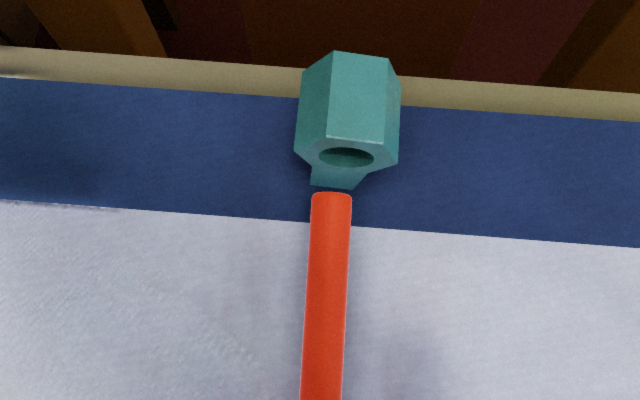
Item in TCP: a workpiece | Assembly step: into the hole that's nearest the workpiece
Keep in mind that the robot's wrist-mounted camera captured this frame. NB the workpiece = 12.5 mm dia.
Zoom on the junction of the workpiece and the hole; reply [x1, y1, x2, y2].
[200, 120, 460, 380]
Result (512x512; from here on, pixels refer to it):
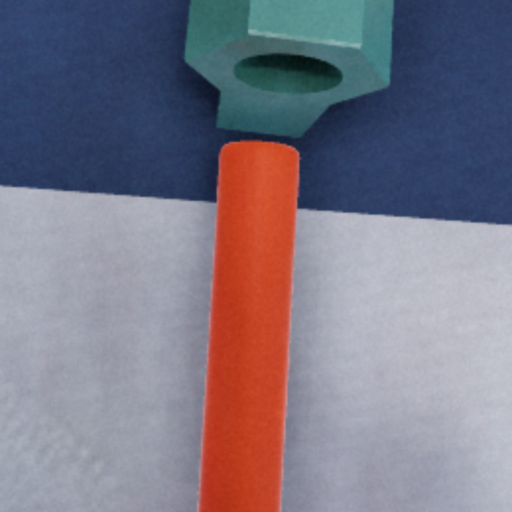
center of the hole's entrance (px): (287, 74)
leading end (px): (260, 147)
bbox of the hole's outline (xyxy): [232, 53, 342, 93]
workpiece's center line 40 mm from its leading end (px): (244, 410)
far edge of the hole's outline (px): (285, 93)
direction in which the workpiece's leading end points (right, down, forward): [0.06, -0.98, 0.17]
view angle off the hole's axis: 69°
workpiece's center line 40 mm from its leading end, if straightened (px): (238, 411)
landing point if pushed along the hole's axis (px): (265, 84)
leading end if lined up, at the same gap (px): (282, 140)

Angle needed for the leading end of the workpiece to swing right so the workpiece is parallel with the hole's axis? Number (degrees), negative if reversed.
+1

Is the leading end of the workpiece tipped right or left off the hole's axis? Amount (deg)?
left, 1°

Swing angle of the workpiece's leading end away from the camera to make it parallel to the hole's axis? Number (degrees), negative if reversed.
+5

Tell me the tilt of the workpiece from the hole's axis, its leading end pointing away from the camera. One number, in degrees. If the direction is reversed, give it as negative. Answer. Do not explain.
-5

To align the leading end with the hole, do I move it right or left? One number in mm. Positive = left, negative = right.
-3.4

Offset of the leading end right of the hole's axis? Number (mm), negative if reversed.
-3.4

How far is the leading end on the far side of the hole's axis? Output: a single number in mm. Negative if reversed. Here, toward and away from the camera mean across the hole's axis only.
+5.3
